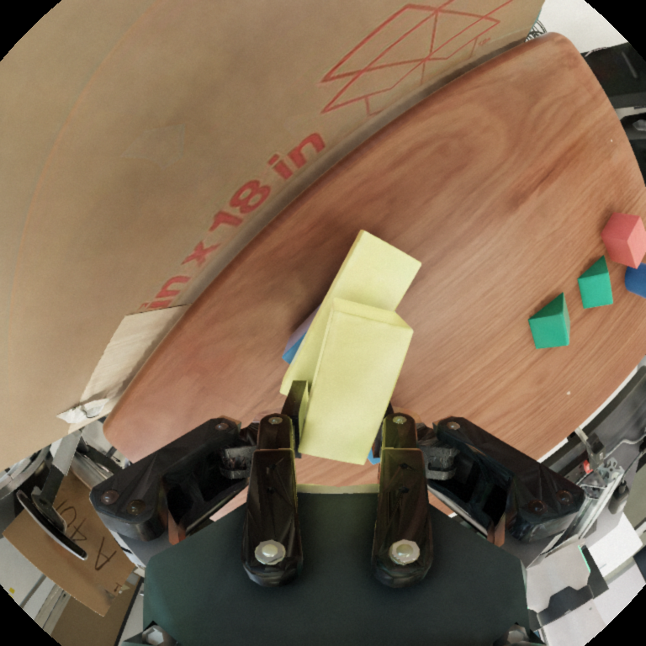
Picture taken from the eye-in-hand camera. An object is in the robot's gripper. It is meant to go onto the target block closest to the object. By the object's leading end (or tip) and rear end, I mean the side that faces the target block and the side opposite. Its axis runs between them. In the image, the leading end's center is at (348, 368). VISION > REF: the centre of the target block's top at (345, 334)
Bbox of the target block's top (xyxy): [278, 229, 423, 414]
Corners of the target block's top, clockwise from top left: (364, 229), (423, 263), (329, 414), (278, 393)
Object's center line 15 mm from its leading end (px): (349, 382)
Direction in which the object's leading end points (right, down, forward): [0.04, -0.23, 0.97]
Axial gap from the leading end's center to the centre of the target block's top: 8.2 mm
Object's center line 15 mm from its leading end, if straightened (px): (349, 386)
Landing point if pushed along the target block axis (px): (347, 359)

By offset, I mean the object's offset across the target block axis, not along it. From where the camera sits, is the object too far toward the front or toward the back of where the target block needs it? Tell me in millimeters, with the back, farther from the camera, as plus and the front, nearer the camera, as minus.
+13.2 mm

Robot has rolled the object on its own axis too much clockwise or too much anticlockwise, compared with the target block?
anticlockwise

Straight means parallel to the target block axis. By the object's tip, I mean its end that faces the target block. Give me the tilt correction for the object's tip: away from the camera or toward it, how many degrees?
Toward the camera, 8°
